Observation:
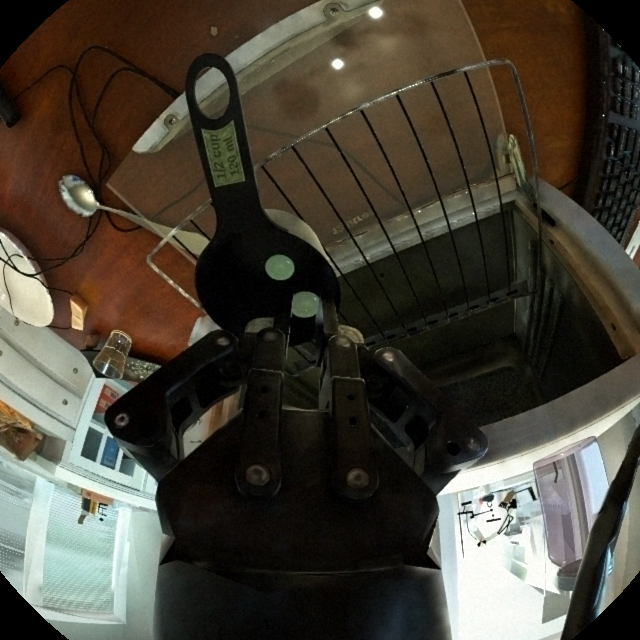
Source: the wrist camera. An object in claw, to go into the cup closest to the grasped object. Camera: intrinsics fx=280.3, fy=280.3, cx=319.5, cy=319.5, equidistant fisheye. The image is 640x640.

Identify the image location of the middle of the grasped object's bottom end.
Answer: (305, 300)

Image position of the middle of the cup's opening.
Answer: (267, 299)

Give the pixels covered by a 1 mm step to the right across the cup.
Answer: 1.8

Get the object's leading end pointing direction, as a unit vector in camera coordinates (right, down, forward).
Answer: [0.00, -0.75, 0.67]

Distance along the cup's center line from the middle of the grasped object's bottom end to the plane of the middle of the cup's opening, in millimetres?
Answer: 2 mm

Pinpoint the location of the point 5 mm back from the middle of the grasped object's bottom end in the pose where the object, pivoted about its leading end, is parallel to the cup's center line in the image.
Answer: (304, 307)

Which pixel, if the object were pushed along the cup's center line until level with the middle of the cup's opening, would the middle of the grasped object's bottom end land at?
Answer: (305, 298)

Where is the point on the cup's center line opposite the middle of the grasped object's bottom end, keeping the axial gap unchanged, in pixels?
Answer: (266, 301)

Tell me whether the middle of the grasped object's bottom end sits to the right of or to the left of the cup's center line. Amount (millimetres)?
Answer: 21 mm right

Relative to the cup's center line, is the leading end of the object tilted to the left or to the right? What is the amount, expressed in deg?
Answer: 0°

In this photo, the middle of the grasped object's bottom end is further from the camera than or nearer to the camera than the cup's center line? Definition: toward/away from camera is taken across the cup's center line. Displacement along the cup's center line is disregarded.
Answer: nearer
